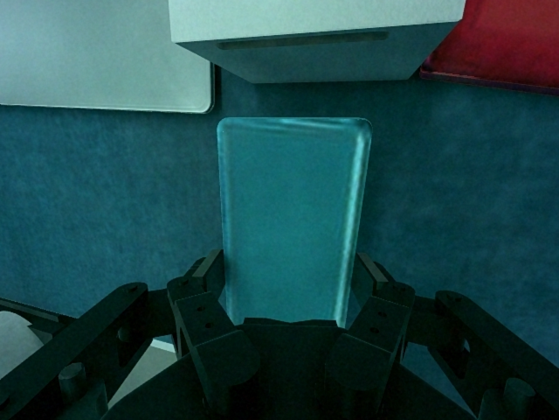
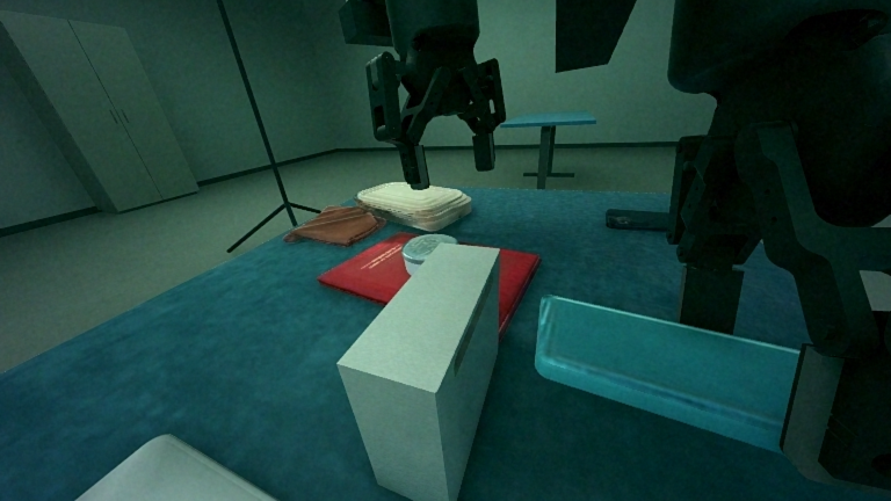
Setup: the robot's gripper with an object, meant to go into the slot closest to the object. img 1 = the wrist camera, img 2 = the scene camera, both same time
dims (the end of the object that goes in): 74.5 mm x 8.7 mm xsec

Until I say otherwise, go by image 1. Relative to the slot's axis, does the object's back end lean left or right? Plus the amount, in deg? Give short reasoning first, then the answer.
Leading end at [292, 116]
50 mm back along its center line: [292, 215]
If it were straight, that would be at [288, 218]
The difference has a component of 3.7 px right
At about 1.89 px/mm, that's 3.7 / 1.89 = 2.0 mm
Its back end leans asin(2.0 / 50) = 2° that way, so its leading end points left
Answer: right, 2 degrees
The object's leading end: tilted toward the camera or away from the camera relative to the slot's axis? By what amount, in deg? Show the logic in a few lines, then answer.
Leading end at [292, 116]
50 mm back along its center line: [292, 215]
If it were straight, that would be at [288, 218]
The difference has a component of 2.2 px away from the camera
At about 0.58 px/mm, that's 2.2 / 0.58 = 3.8 mm
Its back end leans asin(3.8 / 50) = 4° that way, so its leading end points toward the camera
Answer: toward, 4 degrees
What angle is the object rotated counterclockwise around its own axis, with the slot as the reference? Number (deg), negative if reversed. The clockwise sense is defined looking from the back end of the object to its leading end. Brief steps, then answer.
Across its leading end, its midline runs from [221, 117] to [365, 115]
Matched to the slot, that would run from [227, 117] to [368, 115]
So it's rolled about 15° clockwise
Answer: -15
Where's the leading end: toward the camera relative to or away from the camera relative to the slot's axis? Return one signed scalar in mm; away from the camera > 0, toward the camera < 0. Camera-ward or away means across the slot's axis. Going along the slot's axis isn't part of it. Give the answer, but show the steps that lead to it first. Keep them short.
Image 1: leading end at [292, 116], slot at [295, 41]
Image 2: leading end at [537, 325], slot at [477, 314]
Let g be the gap along the axis, d the offset away from image 1's camera, and s the offset to the right in image 1
s ≈ 0.1 mm
In image 1 it looks 29.1 mm out along the axis: 0.96 g + 0.29 d = 29.1
In image 2 it looks 0.1 mm across the axis (down is positive): 0.89 d - 0.46 s = 0.1
Solving: g = 30.3 mm, d = 0.2 mm
Answer: 0.2
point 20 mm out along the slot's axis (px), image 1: [293, 92]
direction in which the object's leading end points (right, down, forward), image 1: [-0.01, -0.94, -0.35]
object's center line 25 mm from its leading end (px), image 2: [592, 338]
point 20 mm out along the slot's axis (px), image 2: [516, 321]
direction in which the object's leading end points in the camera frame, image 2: [-0.94, -0.17, 0.29]
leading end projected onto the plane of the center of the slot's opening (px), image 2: [477, 314]
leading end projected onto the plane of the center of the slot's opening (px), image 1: [295, 41]
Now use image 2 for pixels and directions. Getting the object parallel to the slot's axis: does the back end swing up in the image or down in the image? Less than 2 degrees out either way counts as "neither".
up
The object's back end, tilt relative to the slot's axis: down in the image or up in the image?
down
